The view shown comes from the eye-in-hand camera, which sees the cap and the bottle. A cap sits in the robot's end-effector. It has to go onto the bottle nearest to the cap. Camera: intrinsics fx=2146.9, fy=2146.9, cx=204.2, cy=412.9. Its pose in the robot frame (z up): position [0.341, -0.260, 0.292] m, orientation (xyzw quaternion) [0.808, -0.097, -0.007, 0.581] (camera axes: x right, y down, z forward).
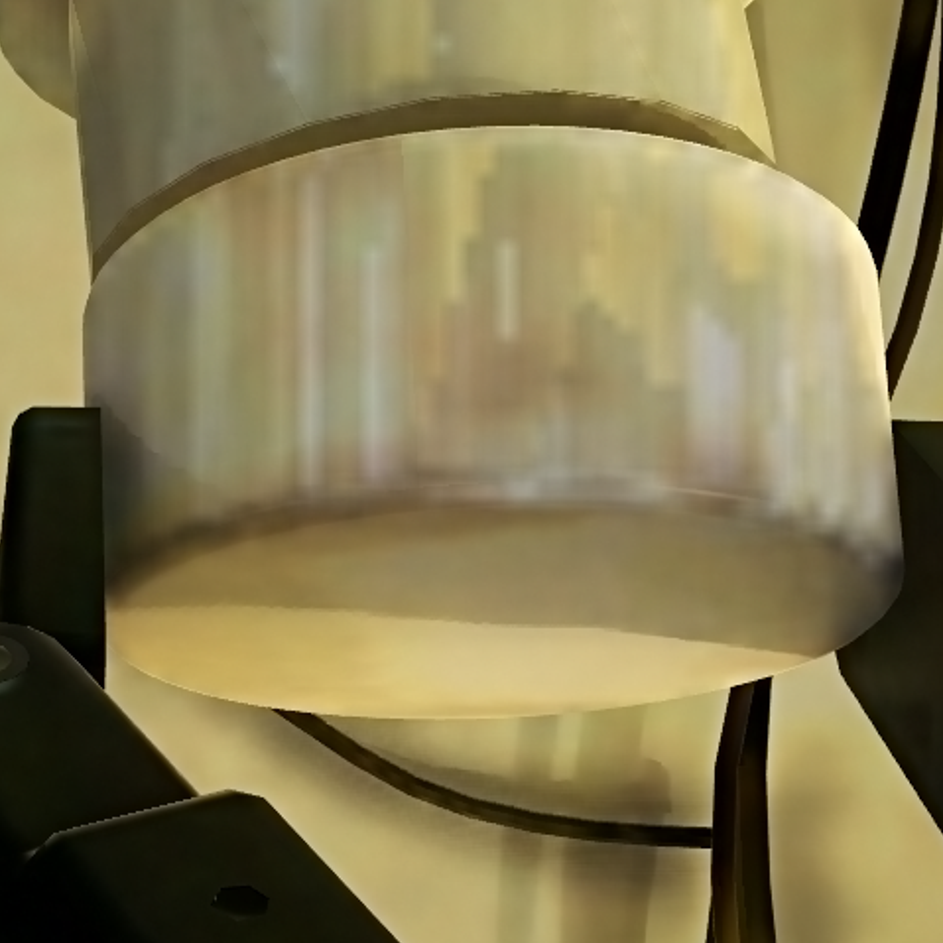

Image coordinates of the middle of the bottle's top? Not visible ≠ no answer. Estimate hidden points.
(432, 255)

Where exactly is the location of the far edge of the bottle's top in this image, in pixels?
(451, 368)

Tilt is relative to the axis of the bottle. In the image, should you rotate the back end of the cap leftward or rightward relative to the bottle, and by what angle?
Rightward, 5°

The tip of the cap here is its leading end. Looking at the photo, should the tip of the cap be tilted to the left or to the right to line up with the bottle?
To the left.

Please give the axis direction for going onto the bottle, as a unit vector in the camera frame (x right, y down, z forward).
[-0.10, -0.94, 0.33]

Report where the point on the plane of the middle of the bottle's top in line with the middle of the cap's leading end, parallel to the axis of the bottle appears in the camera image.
(462, 249)

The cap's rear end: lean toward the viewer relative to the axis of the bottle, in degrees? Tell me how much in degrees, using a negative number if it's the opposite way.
+3

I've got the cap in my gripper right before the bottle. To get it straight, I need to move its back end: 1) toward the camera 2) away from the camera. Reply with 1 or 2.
2

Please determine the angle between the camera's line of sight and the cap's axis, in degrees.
66 deg

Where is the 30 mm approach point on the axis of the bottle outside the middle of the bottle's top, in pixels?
(485, 616)

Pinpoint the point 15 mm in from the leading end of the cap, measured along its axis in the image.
(480, 484)

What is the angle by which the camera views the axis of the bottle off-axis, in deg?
68 deg

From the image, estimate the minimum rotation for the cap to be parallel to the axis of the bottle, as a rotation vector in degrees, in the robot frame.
[3, 5, 0]

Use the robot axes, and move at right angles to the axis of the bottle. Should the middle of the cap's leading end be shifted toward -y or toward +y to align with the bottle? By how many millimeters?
0 mm

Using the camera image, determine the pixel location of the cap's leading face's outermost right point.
(870, 278)

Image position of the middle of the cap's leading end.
(471, 307)

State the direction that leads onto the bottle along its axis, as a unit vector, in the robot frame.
[0.00, 0.00, -1.00]

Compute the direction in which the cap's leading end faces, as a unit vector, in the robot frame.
[0.09, -0.06, -0.99]

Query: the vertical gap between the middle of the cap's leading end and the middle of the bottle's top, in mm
5 mm
